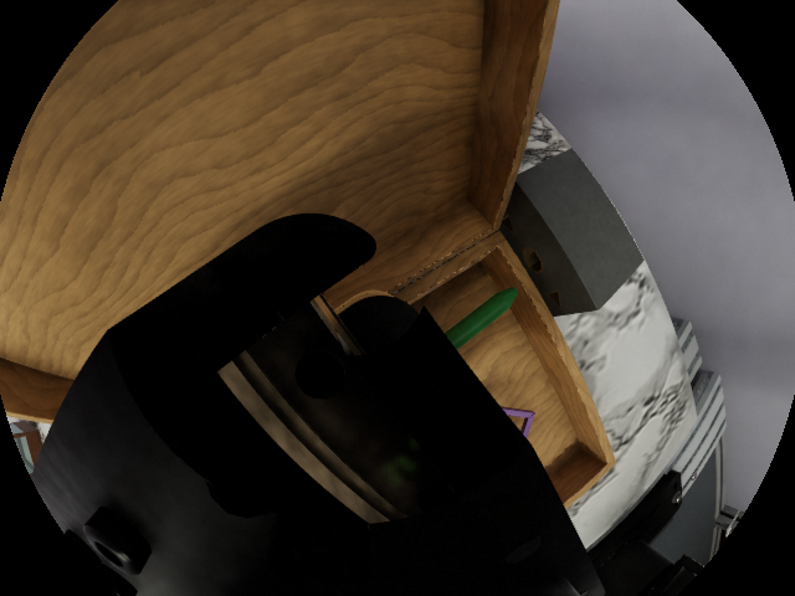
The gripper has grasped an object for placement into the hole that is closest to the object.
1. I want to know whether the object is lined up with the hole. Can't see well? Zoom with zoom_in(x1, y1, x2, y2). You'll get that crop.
zoom_in(450, 230, 600, 380)
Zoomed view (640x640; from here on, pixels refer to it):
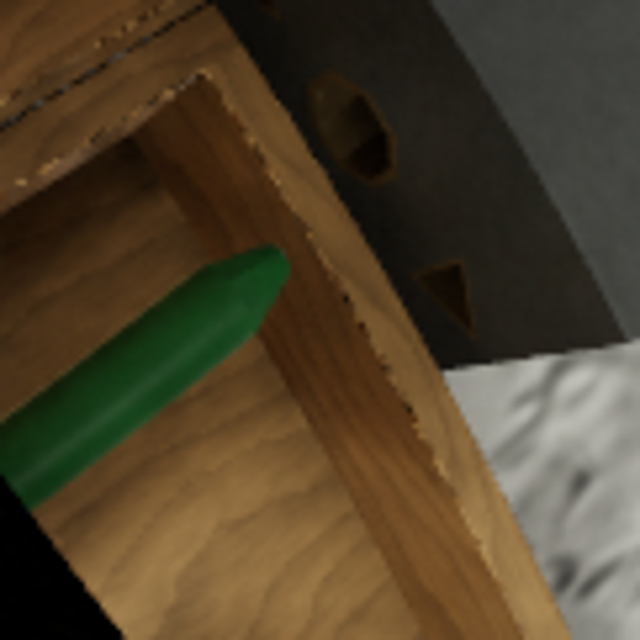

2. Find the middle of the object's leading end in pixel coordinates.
x=278, y=257

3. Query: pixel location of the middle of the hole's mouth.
x=351, y=130

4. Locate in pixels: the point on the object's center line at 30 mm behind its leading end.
x=56, y=434

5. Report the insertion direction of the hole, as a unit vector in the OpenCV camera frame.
[0.85, -0.53, 0.09]

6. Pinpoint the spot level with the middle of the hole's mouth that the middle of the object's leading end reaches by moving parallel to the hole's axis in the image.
x=379, y=182

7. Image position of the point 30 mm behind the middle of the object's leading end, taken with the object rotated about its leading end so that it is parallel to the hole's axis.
x=47, y=419

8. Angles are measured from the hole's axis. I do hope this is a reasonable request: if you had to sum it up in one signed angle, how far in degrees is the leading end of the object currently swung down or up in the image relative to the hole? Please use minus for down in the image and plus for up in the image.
+3.2°

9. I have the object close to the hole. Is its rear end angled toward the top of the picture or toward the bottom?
Bottom

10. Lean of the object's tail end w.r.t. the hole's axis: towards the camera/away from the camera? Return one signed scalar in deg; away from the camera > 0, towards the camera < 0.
0.9
